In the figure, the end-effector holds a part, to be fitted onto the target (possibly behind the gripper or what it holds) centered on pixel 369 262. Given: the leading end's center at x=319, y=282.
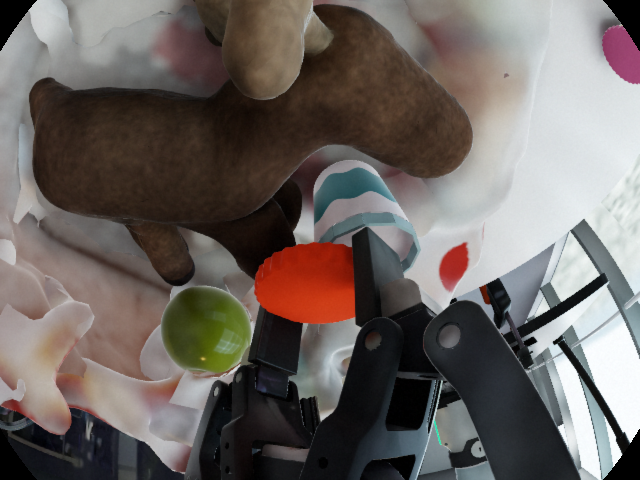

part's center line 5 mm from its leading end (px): x=319, y=293
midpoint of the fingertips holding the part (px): x=324, y=271
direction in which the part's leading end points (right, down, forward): [-0.03, -0.74, 0.67]
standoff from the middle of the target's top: 4 mm
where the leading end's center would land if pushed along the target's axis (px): x=318, y=273
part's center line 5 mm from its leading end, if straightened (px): x=320, y=292
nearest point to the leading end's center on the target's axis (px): x=371, y=270

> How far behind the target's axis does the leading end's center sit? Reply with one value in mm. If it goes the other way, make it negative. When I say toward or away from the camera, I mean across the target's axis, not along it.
+1
